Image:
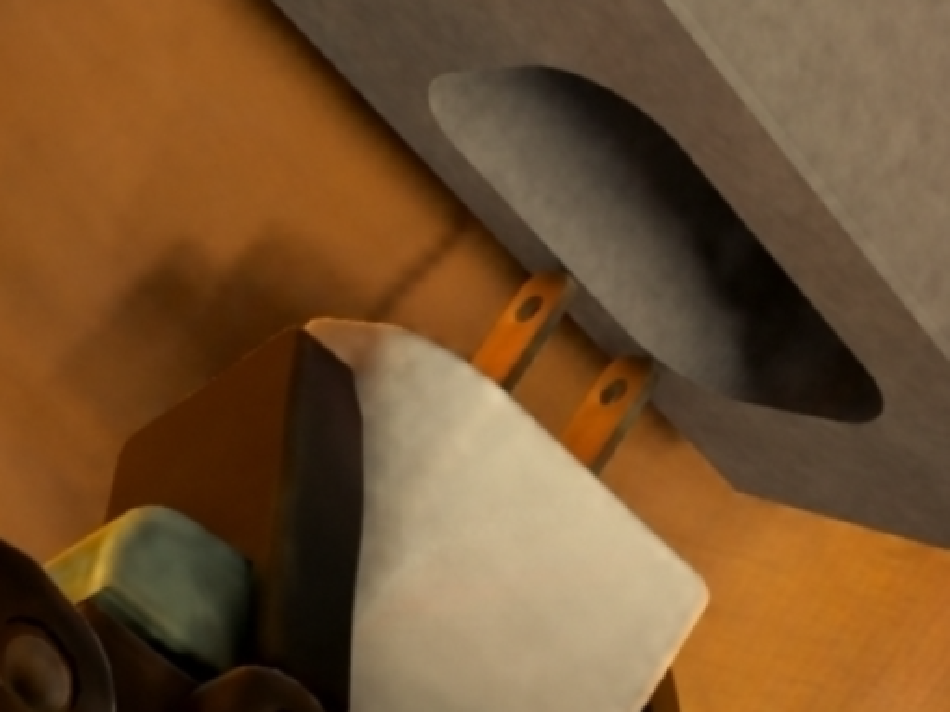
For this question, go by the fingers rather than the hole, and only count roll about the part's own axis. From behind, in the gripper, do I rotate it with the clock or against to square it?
with
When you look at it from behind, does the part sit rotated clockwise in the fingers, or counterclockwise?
counterclockwise
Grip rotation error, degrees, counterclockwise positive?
+2°
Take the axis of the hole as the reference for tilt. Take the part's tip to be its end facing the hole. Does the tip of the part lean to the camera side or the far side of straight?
It leans to the far side, by 2°.
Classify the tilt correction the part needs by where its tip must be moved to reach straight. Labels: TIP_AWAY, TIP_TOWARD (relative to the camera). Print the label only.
TIP_TOWARD
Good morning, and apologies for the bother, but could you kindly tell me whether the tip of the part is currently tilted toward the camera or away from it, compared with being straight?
Away
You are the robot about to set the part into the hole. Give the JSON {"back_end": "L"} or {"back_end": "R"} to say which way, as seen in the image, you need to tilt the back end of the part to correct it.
{"back_end": "L"}
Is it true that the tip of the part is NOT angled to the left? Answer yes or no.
no
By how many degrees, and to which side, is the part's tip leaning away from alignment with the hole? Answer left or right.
2 degrees, left
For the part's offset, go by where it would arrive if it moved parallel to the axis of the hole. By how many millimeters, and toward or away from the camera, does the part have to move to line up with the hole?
18.7 mm toward the camera.
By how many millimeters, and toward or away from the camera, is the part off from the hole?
18.7 mm away from the camera.
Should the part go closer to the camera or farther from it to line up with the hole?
Closer
